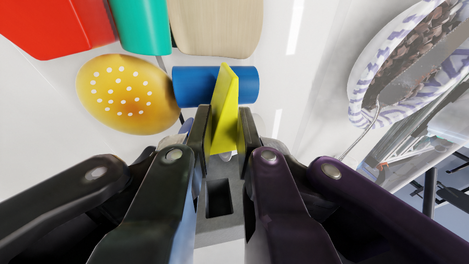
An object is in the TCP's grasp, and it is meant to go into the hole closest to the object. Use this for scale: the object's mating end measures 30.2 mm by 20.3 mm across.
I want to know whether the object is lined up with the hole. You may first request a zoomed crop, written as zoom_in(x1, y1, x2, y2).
zoom_in(130, 0, 350, 220)
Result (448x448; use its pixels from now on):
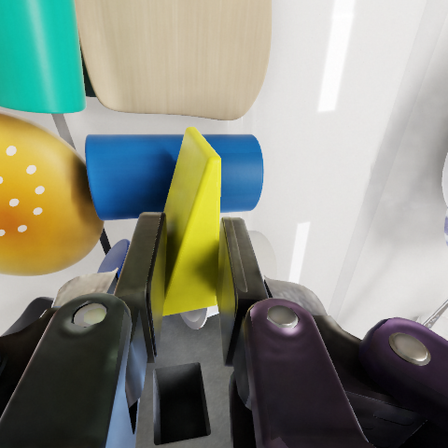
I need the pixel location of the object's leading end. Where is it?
(181, 281)
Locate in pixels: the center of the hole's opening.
(179, 399)
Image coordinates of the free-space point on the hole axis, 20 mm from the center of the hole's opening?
(176, 373)
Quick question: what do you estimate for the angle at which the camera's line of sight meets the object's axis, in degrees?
48 degrees
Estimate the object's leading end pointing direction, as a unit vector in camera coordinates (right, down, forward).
[0.01, 0.77, 0.64]
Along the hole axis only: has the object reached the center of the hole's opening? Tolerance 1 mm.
No
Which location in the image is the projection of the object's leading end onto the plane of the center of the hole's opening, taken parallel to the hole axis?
(187, 358)
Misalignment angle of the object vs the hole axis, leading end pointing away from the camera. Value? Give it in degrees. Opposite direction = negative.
0
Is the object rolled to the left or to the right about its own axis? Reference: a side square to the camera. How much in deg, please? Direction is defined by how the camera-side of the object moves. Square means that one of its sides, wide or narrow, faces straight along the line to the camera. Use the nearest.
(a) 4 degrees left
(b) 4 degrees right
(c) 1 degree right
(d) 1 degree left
b
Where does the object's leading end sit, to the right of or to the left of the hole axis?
Right
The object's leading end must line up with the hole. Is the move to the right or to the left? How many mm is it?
Left, 5.0 mm
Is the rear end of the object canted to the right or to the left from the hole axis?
Left
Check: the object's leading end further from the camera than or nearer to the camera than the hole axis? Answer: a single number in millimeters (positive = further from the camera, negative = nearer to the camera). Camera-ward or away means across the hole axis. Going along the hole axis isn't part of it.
18.3
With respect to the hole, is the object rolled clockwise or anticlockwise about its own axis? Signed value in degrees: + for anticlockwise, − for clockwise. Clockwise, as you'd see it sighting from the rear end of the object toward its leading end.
4
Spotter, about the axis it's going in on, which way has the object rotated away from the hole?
Counterclockwise
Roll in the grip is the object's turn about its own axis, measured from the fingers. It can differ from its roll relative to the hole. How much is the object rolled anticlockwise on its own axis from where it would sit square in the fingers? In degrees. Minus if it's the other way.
11
